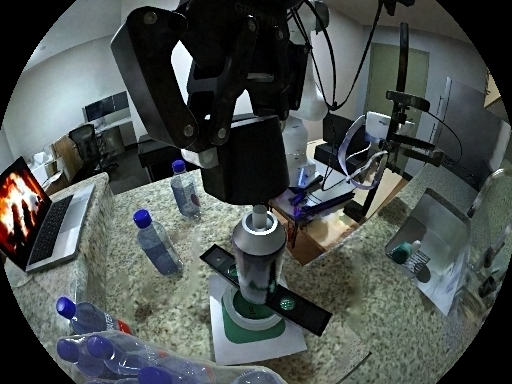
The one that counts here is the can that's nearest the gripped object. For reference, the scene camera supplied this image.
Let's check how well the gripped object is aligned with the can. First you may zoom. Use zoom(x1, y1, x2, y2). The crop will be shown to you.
zoom(190, 110, 310, 230)
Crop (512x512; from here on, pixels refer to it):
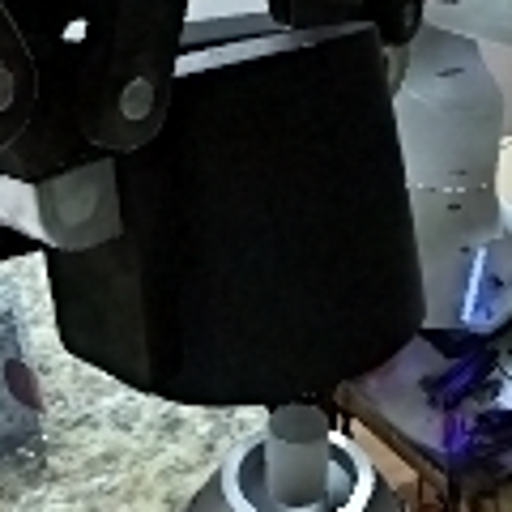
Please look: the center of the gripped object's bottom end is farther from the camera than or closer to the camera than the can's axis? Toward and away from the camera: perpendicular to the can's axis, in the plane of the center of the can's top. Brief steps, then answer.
Leading end at [278, 328], can at [298, 422]
Gap along the axis ≈ 19.1 mm
Pushed straight on, it lands at [279, 412]
Its miss has a component of 10.1 px farther from the camera
Scale that way ≈ 3.57 px/mm
Offset = 10.1 / 3.57 = 2.8 mm
So: farther
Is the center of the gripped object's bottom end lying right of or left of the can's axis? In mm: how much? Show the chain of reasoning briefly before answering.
Leading end at [278, 328], can at [298, 422]
Gap along the axis ≈ 19.1 mm
Pushed straight on, it lands at [279, 412]
Its miss has a component of 18.8 px left
Scale that way ≈ 5.38 px/mm
Offset = 18.8 / 5.38 = 3.5 mm
So: left, 3.5 mm
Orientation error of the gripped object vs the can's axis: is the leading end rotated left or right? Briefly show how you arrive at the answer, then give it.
Leading end at [278, 328]
30 mm back along its center line: [238, 161]
If it were straight, that would be at [277, 167]
The difference has a component of 40.5 px left
At about 6.43 px/mm, that's 40.5 / 6.43 = 6.3 mm
Its back end leans asin(6.3 / 30) = 12° that way, so its leading end points right
So: right
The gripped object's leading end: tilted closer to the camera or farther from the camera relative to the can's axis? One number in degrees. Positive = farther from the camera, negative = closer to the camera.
-10
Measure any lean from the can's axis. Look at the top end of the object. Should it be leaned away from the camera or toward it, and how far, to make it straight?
Toward the camera, 10 degrees
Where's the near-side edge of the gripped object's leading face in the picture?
[269, 405]
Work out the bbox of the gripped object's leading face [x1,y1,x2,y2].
[135, 268, 426, 409]
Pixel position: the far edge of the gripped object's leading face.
[284, 274]
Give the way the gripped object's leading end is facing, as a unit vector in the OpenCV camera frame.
[0.21, 0.88, 0.43]
